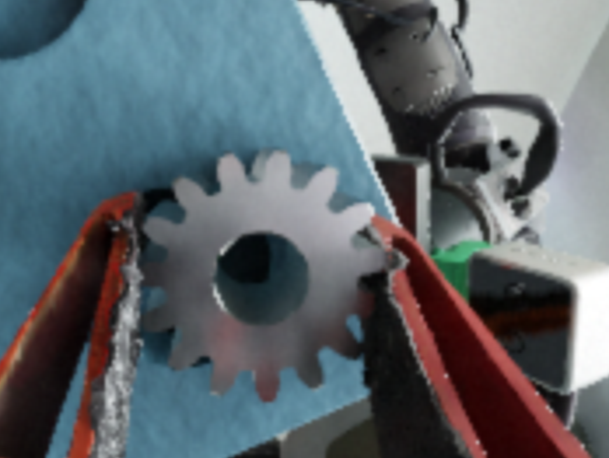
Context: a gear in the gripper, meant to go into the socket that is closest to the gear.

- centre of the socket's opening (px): [180, 281]
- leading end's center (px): [251, 248]
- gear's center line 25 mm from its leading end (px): [261, 279]
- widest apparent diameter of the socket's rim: 194 px
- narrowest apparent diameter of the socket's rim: 181 px
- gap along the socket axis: 3.6 mm
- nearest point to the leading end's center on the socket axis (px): [178, 287]
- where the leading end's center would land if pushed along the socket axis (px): [250, 243]
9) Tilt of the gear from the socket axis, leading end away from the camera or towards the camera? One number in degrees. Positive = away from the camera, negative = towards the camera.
7
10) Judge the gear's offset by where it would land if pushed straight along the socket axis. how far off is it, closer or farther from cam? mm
closer, 9.4 mm
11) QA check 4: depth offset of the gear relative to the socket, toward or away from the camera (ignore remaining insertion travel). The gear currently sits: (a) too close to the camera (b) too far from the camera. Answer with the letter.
a
